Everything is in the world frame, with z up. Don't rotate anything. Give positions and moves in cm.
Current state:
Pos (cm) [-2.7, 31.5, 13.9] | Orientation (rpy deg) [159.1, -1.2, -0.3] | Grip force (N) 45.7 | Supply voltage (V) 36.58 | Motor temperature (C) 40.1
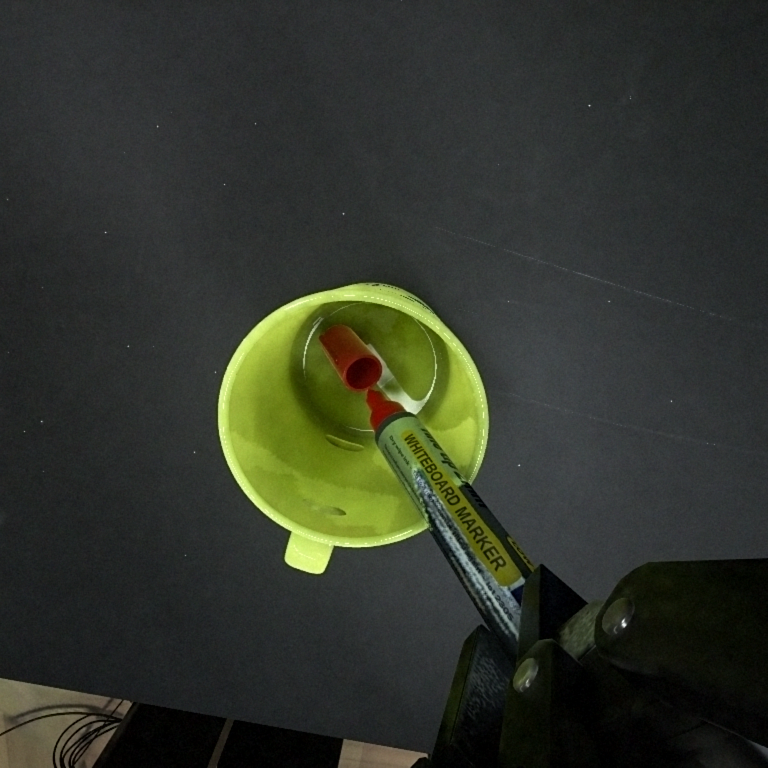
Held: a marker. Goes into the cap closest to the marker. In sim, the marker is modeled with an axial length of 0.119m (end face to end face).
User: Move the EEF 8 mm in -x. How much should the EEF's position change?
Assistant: [-0.8, 0.0, 0.0]
